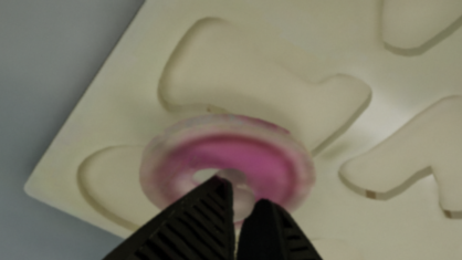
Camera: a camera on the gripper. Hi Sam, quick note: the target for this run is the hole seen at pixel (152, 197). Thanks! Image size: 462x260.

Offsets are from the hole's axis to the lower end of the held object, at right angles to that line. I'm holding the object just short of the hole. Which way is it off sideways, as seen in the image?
Right.
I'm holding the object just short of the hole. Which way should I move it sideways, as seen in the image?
Left.
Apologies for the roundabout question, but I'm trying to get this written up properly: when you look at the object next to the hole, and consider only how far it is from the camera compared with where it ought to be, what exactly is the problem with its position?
It's too close to the camera
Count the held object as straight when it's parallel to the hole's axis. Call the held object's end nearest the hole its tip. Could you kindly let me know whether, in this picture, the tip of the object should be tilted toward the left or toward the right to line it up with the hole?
The tip should be tilted toward the right.
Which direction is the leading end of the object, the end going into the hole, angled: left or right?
left
